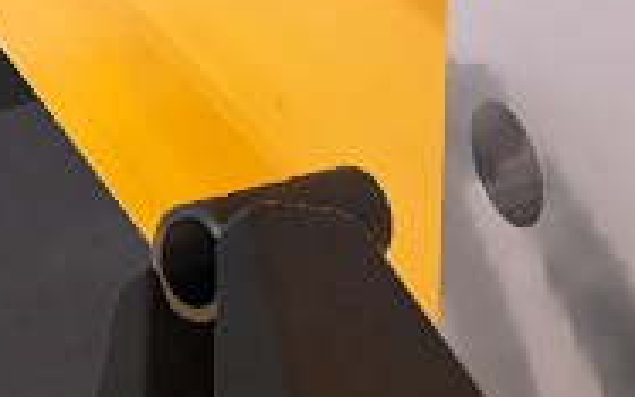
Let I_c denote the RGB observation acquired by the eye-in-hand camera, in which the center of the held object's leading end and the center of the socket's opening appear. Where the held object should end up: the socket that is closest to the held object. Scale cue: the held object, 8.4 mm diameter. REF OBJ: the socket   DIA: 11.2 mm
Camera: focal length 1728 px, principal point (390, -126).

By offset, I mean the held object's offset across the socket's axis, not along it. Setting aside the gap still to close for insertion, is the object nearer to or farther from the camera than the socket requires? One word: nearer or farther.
nearer
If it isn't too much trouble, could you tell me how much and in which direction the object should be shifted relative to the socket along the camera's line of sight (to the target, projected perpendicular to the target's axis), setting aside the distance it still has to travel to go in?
2 mm away from the camera
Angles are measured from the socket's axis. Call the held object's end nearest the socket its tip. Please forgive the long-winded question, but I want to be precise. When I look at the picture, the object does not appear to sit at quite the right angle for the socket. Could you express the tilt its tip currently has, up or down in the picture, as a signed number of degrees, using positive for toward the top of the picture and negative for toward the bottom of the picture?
-2°
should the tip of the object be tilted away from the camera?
no
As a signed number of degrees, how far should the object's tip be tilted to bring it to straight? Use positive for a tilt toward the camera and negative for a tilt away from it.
+25°
